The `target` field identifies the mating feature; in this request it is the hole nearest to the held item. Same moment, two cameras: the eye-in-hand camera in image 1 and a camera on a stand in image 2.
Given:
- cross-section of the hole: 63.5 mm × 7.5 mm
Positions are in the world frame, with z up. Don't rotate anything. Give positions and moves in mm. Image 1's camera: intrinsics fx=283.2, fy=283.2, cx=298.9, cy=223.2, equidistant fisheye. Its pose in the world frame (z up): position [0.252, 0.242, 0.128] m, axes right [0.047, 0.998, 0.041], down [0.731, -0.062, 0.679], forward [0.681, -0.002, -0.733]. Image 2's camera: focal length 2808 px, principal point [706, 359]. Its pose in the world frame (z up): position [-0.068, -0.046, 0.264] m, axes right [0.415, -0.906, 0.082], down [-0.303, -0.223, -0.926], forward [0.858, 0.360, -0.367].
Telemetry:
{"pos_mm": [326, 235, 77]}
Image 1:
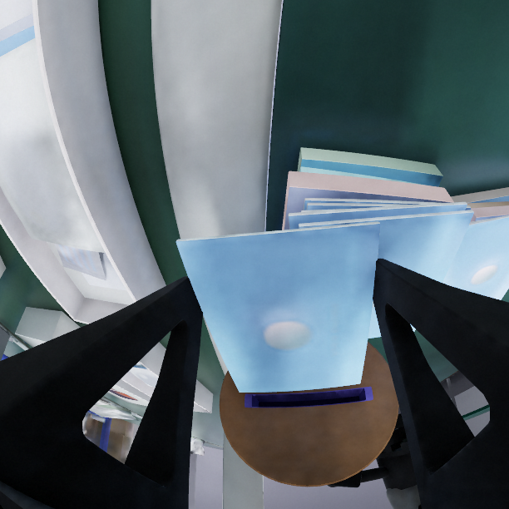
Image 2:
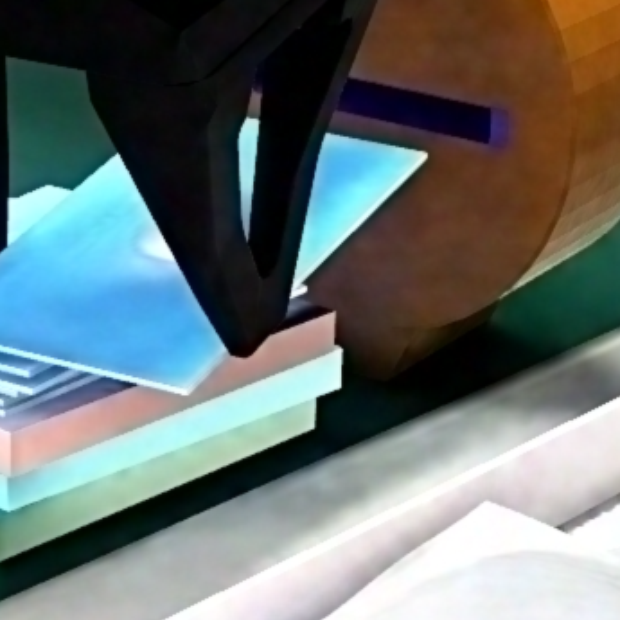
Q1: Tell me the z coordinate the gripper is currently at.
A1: 77 mm
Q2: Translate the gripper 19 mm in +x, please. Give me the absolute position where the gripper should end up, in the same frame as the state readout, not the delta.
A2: [345, 235, 77]
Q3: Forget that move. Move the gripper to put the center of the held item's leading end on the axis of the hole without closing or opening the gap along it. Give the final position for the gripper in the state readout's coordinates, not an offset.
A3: [326, 239, 77]
